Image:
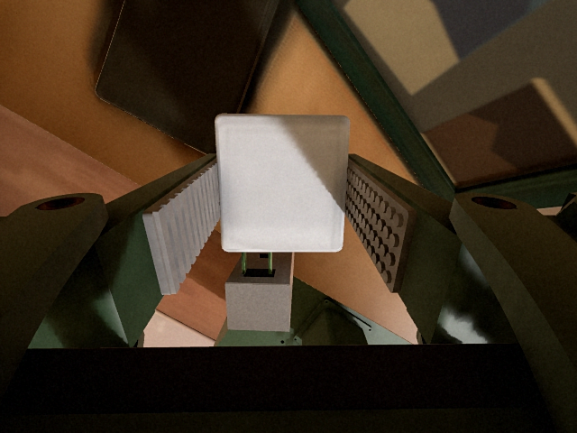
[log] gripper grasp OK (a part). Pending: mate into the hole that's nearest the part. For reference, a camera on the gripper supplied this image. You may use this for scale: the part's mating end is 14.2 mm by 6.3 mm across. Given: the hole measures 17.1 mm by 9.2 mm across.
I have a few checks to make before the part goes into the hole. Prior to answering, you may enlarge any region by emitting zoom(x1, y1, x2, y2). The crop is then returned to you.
zoom(170, 170, 340, 340)
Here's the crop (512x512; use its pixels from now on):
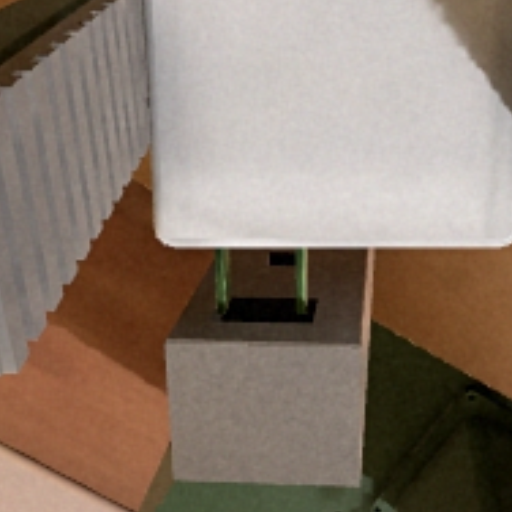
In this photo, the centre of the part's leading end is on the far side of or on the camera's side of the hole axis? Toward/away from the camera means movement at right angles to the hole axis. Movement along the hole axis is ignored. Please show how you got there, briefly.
Leading end at [262, 306], hole at [264, 309]
Gap along the axis ≈ 1.9 mm
Pushed straight in, it lands at [263, 316]
Its miss has a component of 7.1 px towards the camera
Scale that way ≈ 2.74 px/mm
Offset = 7.1 / 2.74 = 2.6 mm
Answer: Camera's side
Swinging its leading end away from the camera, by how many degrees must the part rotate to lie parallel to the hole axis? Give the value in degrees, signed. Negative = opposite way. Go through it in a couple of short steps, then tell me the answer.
If it were straight, the part would be seen about 64° from end-on
It's seen about 65° from end-on
Its rear end leans 65 - 64 = 1° away from the camera, so its leading end points towards the camera
Answer: 1
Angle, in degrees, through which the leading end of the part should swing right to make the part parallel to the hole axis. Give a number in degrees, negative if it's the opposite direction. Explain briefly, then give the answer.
Leading end at [262, 306]
30 mm back along its center line: [259, 128]
If it were straight, that would be at [257, 129]
The difference has a component of 1.3 px right
At about 6.52 px/mm, that's 1.3 / 6.52 = 0.2 mm
Its rear end leans asin(0.2 / 30) = 0° that way
Answer: 0
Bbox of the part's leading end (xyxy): [216, 298, 307, 315]
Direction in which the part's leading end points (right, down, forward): [-0.01, 0.97, 0.23]
